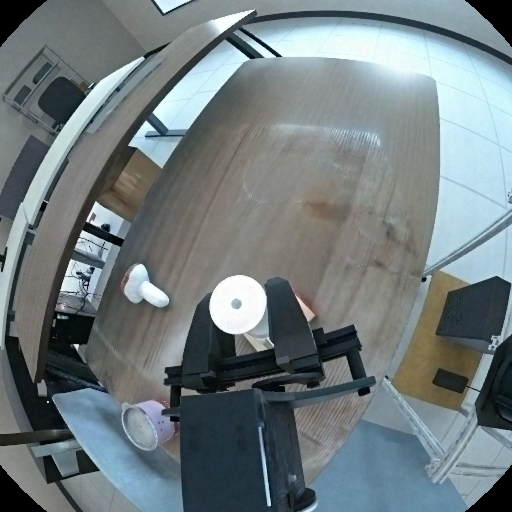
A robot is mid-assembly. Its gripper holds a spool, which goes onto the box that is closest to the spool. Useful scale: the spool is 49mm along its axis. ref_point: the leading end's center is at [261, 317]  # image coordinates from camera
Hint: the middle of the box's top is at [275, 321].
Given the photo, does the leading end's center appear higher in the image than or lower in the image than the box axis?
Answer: Higher
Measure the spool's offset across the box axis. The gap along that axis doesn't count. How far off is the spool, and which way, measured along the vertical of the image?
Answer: 3.8 mm toward the top
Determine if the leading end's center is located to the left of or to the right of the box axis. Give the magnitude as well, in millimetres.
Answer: 12.2 mm right
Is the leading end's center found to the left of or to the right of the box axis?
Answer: Right
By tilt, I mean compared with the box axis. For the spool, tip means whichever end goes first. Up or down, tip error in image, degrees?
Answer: Down 7°
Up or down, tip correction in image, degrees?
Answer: Up 7°
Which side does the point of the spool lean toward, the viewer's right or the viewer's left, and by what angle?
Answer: The viewer's left, 3°
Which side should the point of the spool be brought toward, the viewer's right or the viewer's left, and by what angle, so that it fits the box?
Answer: The viewer's right, 3°
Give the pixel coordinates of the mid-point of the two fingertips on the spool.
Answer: [246, 296]
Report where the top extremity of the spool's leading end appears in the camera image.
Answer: [262, 295]
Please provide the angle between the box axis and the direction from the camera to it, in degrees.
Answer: 15
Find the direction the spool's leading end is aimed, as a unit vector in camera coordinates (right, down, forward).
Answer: [0.28, 0.38, 0.88]
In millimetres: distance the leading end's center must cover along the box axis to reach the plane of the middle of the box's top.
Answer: Unclear when looking along the axis: about 65 to 91 mm. A look from the side would settle it.
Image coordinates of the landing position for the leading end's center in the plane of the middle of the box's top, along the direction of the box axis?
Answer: [286, 317]
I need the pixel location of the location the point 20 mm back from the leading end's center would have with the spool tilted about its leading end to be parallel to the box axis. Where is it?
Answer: [251, 316]
